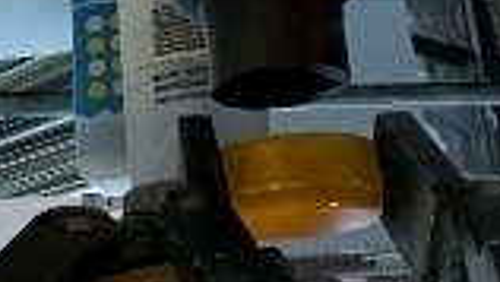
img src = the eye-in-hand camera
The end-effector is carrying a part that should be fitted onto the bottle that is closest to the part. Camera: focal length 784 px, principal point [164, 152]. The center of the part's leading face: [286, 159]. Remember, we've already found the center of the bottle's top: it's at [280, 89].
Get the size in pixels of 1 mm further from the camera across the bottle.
1.3

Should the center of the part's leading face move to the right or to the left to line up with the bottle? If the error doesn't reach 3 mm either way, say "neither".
neither

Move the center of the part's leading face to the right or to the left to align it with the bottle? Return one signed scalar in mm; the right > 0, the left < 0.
0.4

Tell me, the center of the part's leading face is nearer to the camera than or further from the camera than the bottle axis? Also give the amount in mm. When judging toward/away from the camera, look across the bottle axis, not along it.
Can't tell exactly from this view: somewhere between 3.0 mm nearer and 8.0 mm further. A closer look or another angle would help.

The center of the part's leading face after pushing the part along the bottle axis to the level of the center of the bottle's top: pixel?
[279, 92]

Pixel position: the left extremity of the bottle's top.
[211, 97]

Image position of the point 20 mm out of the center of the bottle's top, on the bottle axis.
[290, 175]

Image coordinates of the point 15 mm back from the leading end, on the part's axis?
[294, 224]

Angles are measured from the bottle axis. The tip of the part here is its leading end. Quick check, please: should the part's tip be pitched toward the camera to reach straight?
Yes

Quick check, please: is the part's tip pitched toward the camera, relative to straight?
No

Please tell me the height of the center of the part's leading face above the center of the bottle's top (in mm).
15.8 mm

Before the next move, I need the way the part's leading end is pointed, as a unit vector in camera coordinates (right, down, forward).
[-0.06, -0.96, 0.28]

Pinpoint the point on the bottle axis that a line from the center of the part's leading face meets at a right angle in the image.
[288, 156]
